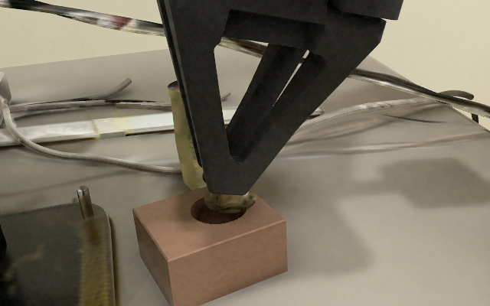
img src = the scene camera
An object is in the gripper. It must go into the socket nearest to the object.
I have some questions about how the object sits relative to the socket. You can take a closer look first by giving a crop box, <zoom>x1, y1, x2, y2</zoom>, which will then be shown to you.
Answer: <zoom>150, 140, 300, 290</zoom>
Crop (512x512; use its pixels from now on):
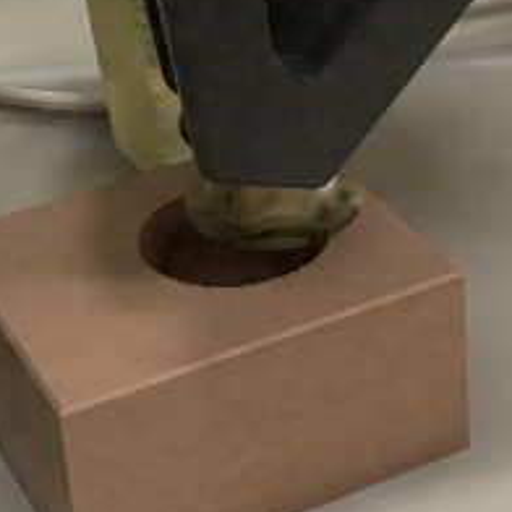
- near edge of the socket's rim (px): (238, 286)
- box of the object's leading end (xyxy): [185, 159, 361, 249]
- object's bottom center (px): (273, 202)
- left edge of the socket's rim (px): (136, 241)
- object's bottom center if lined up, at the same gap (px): (232, 212)
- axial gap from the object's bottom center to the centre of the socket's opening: 3 mm
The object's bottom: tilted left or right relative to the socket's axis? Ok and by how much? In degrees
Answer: 1° left
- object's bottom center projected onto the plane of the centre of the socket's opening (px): (275, 222)
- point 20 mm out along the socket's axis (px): (220, 78)
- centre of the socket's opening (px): (234, 232)
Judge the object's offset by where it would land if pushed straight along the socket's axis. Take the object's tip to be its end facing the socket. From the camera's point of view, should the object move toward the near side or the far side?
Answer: Toward the near side.
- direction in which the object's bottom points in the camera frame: [0.04, 0.90, 0.44]
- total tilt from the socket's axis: 1°
